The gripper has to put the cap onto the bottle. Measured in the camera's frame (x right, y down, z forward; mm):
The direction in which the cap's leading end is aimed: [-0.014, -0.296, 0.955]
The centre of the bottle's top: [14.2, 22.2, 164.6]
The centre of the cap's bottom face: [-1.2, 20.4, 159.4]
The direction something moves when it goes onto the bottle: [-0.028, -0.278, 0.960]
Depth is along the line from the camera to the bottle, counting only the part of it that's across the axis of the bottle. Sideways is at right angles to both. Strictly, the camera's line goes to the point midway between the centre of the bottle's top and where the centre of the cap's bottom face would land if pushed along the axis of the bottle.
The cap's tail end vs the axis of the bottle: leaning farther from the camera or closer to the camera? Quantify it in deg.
1° farther
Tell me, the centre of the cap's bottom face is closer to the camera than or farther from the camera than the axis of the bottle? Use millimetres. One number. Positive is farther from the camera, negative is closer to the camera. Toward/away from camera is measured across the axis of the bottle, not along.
-5.7
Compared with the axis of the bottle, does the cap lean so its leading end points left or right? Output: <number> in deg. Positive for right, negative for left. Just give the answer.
1
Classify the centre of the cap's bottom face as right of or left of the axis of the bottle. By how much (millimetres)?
14.8 mm left
